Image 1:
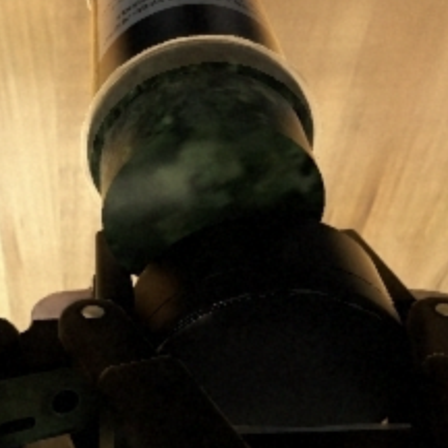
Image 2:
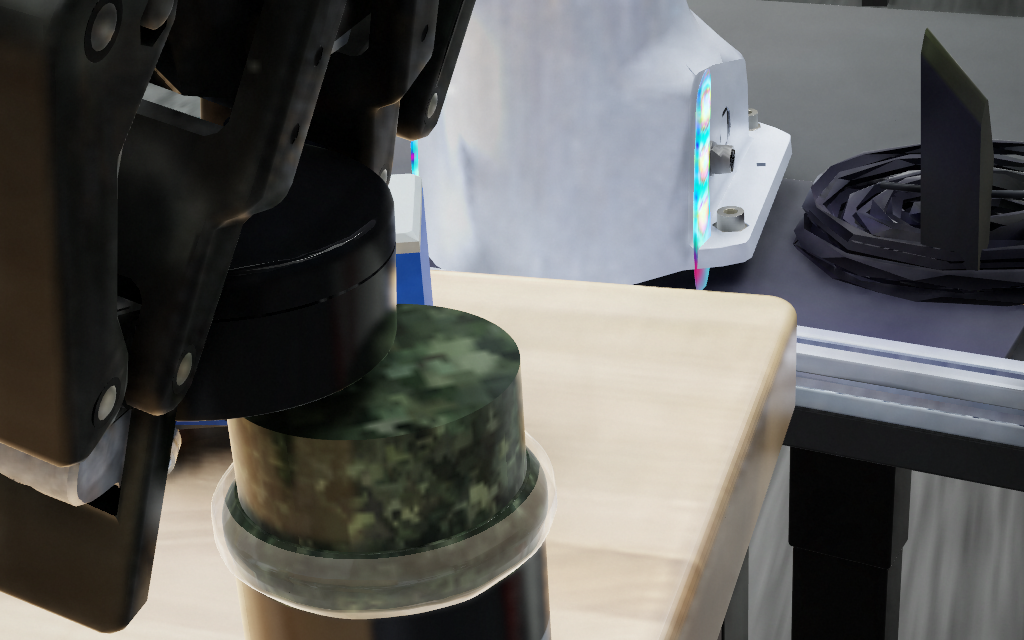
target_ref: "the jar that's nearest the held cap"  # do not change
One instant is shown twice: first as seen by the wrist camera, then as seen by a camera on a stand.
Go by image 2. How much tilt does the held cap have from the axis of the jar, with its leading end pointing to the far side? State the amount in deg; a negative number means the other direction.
+1
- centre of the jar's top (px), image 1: (212, 217)
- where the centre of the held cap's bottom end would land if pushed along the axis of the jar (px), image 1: (244, 287)
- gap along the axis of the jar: 7.8 mm
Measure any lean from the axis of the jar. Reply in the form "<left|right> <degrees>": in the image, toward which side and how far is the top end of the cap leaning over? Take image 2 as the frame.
right 4
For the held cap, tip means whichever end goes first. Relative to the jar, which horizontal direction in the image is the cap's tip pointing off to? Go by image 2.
Left
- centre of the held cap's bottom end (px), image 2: (212, 332)
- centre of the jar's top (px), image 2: (371, 366)
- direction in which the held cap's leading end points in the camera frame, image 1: [-0.01, -0.64, 0.77]
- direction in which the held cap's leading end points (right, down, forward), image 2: [-0.02, 0.90, 0.44]
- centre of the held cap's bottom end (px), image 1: (251, 316)
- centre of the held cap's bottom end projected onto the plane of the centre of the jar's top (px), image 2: (220, 383)
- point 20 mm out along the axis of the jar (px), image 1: (227, 294)
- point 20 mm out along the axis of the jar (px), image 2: (358, 233)
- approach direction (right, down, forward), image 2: [0.06, 0.90, 0.43]
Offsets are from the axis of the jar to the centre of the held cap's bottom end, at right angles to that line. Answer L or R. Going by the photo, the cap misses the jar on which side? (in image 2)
L
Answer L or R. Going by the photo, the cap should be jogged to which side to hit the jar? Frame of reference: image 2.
R
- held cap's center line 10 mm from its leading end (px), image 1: (260, 352)
